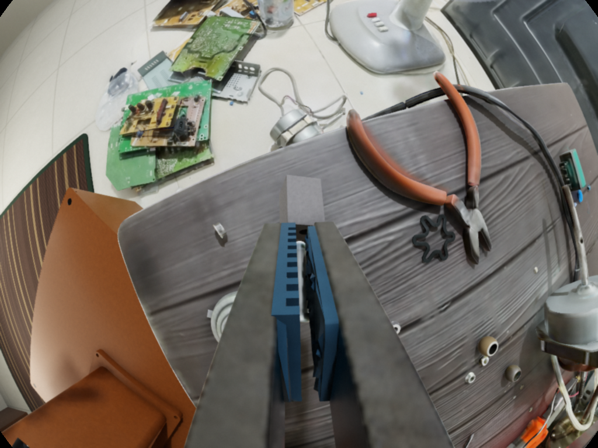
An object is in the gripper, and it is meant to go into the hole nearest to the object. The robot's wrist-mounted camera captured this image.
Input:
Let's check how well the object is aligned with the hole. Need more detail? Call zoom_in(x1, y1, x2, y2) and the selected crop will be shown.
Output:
zoom_in(220, 220, 360, 360)
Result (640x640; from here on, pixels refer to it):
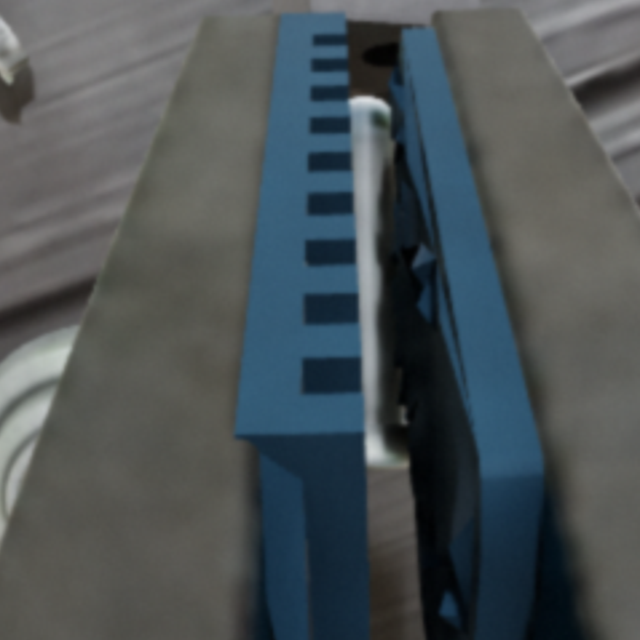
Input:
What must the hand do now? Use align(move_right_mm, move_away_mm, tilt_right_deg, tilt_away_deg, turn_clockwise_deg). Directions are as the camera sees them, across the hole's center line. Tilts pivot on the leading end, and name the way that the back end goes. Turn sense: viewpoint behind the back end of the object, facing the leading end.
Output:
align(2.5, 4.7, 1, 0, 0)
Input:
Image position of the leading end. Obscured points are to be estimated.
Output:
(362,104)
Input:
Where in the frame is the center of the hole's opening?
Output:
(392,55)
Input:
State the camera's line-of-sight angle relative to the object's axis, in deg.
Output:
69
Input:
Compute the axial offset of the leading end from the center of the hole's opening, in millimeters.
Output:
5.7
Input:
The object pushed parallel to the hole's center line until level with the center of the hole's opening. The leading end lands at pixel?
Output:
(359,32)
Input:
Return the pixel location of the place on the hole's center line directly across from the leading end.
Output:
(396,123)
